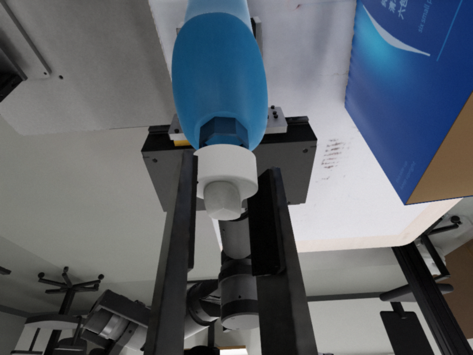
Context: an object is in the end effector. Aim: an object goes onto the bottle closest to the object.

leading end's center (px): (223, 160)
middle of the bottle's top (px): (223, 152)
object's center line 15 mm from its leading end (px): (223, 189)
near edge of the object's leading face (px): (223, 143)
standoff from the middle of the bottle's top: 5.9 mm
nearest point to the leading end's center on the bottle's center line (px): (223, 160)
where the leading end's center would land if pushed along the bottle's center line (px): (223, 152)
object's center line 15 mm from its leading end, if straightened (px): (224, 184)

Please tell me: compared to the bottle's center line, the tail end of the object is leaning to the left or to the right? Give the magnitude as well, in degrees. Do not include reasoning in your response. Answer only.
1 deg left

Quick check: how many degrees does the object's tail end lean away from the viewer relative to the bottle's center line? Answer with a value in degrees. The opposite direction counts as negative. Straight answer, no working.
16

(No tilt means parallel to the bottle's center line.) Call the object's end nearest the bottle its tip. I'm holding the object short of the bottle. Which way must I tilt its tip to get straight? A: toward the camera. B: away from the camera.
B

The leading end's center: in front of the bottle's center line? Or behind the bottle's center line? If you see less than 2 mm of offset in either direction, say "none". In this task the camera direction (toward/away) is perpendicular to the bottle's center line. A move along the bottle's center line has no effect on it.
none
